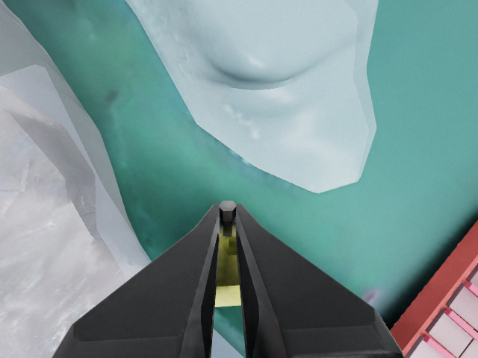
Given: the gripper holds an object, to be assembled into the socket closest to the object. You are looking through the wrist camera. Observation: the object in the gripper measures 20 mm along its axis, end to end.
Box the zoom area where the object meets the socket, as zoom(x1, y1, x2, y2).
zoom(180, 180, 280, 280)
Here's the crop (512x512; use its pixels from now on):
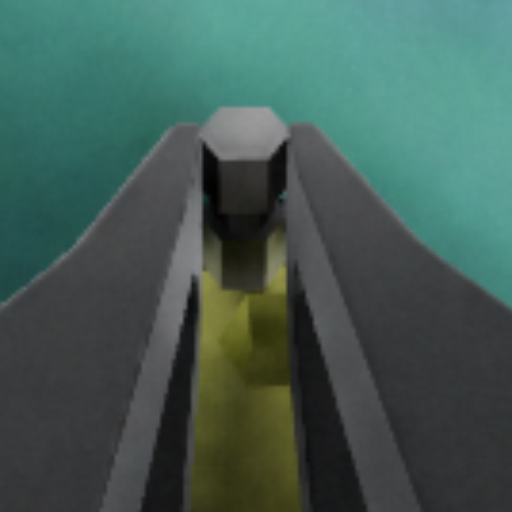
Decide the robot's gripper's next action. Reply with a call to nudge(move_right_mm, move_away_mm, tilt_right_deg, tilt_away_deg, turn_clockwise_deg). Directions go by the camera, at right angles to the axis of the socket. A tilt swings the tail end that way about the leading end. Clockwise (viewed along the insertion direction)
nudge(2.9, -6.6, -4, -8, 0)
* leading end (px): (243, 264)
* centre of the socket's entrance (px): (275, 337)
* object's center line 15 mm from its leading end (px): (243, 164)
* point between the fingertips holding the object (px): (244, 169)
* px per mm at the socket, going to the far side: 7.9
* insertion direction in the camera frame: [0.03, 0.78, 0.63]
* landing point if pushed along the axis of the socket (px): (245, 290)
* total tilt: 9 degrees
